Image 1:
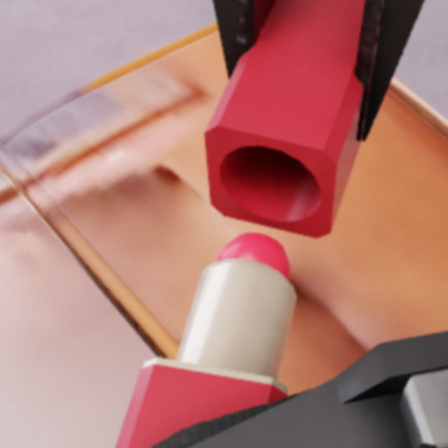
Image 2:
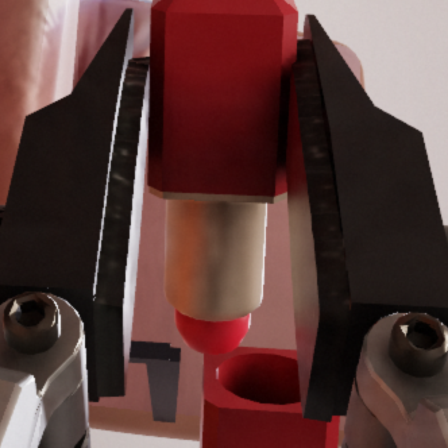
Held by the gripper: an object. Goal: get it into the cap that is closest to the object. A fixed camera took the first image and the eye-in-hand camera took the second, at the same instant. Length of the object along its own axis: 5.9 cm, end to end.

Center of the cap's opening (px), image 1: (270, 185)
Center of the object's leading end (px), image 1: (260, 242)
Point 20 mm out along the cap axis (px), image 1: (230, 285)
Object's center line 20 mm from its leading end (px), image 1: (233, 345)
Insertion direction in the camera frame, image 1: [0.26, -0.82, 0.51]
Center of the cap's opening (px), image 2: (268, 377)
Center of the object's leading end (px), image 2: (211, 347)
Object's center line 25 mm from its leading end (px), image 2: (216, 202)
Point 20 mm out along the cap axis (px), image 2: (275, 258)
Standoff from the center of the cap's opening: 0.0043 m
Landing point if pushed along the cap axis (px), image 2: (209, 372)
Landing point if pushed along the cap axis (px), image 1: (268, 223)
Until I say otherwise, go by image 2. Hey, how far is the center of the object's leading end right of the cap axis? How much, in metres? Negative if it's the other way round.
-0.0093
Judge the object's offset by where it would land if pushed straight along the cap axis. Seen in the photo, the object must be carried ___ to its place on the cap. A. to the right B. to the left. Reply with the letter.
A
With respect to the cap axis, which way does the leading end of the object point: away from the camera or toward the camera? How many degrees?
Away, 5°
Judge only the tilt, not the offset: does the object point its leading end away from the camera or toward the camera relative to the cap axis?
Away
